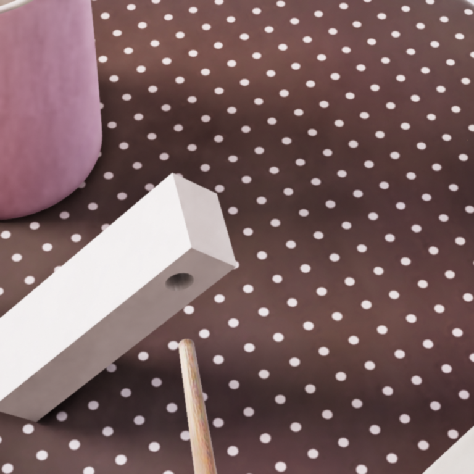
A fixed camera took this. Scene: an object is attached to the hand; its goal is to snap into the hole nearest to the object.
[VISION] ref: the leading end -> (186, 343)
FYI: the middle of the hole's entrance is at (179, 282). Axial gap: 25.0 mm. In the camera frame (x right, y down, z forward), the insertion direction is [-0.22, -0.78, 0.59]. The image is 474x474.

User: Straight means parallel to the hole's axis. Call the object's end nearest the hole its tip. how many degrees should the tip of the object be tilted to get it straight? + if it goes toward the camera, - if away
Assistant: +8°
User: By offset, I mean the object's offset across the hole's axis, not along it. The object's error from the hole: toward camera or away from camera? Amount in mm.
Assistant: Toward camera, 3.3 mm.
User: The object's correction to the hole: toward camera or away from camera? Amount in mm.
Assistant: Away from camera, 3.3 mm.
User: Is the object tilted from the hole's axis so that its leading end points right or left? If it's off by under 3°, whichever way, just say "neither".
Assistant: Right
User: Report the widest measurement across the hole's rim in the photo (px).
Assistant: 29 px
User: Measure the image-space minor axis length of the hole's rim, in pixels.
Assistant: 17 px
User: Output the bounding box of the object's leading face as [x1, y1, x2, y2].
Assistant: [178, 338, 193, 348]
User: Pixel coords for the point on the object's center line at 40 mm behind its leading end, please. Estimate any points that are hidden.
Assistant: (202, 448)
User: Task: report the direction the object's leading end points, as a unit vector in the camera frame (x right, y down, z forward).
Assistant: [-0.14, -0.71, 0.69]
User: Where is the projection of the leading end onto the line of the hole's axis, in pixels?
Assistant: (195, 346)
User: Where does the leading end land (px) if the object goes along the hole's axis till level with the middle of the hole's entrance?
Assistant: (170, 278)
